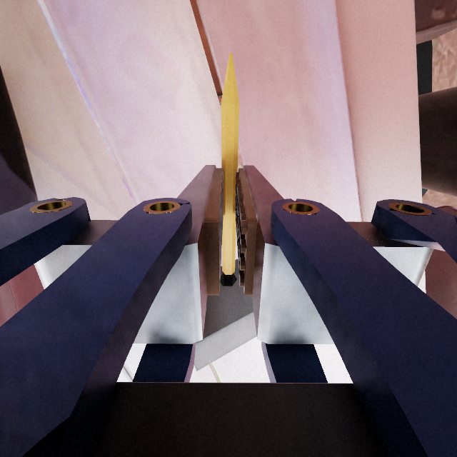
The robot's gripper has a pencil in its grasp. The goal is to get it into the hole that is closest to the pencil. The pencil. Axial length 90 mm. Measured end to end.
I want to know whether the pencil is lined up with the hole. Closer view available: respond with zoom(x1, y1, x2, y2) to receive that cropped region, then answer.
zoom(180, 210, 280, 310)
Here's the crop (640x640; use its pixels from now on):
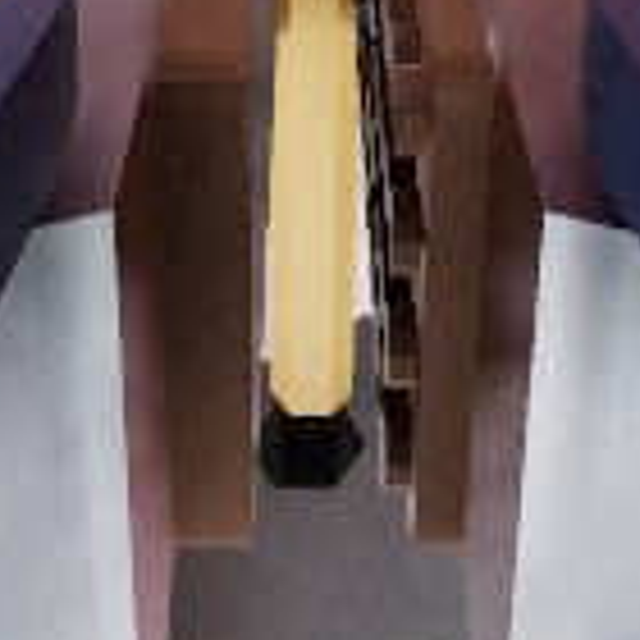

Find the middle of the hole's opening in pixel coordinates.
(306, 442)

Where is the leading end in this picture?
(311, 391)

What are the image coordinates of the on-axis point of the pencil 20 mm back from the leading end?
(313, 178)

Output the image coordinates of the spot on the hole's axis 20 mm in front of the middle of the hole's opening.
(304, 296)

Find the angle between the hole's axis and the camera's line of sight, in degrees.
31.7°

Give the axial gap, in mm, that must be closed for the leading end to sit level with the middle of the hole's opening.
7 mm

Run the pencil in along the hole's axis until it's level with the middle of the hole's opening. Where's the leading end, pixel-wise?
(312, 441)

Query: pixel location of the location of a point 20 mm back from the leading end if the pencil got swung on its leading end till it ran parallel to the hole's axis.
(309, 231)

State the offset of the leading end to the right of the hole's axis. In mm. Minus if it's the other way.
0

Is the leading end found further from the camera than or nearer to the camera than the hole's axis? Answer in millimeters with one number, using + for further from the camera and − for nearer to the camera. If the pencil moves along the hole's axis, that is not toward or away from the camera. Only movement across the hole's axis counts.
0

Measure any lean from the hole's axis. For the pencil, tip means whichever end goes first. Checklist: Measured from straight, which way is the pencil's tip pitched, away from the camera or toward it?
The tip is pitched 16.1° toward the camera.
